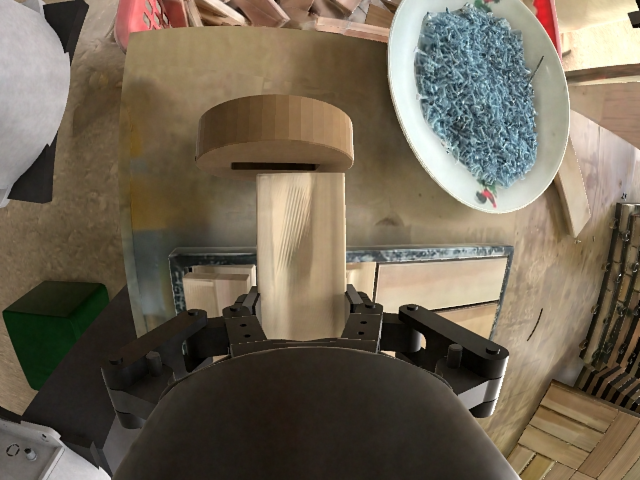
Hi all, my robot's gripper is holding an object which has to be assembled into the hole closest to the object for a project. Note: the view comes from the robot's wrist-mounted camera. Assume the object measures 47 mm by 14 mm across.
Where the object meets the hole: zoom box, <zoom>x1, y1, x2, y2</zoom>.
<zoom>160, 100, 460, 400</zoom>
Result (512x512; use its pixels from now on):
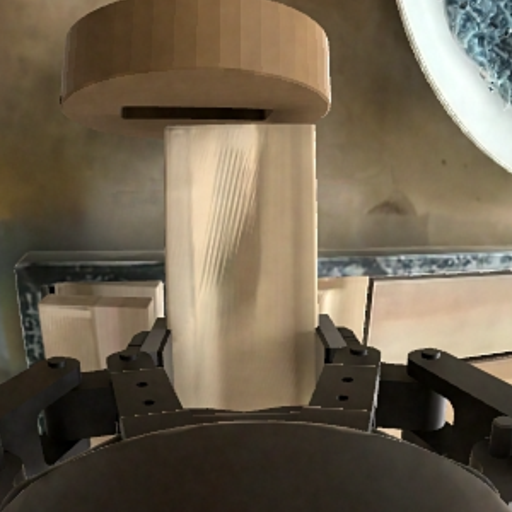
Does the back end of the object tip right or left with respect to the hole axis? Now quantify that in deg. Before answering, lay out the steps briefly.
Leading end at (239, 128)
50 mm back along its center line: (241, 284)
If it were straight, that would be at (241, 285)
The difference has a component of 0.4 px right
At about 3.16 px/mm, that's 0.4 / 3.16 = 0.1 mm
Its back end leans asin(0.1 / 50) = 0° that way
Final answer: 0 deg
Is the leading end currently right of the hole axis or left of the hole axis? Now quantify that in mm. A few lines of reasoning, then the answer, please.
Leading end at (239, 128), hole at (195, 113)
Gap along the axis ≈ 5.1 mm
Pushed straight in, it lands at (239, 112)
Its miss has a component of 44.2 px right
Scale that way ≈ 3.11 px/mm
Offset = 44.2 / 3.11 = 14.2 mm
Final answer: Right, 14.2 mm
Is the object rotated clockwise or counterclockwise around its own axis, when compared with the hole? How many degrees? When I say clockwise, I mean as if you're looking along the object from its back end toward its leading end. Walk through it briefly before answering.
Across its leading end, its midline runs from (166, 130) to (312, 127)
Matched to the hole, that would run from (165, 127) to (310, 130)
So it's rolled about 10° counterclockwise
Final answer: Counterclockwise, 10 deg
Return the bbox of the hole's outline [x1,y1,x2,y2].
[117, 106, 274, 120]
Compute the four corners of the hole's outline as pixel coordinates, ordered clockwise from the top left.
(117, 106), (274, 109), (264, 120), (121, 119)
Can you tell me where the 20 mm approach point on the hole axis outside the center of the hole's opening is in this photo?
(195, 174)
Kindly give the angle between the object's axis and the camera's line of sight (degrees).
79 deg
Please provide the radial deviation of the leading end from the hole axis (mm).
14.2 mm
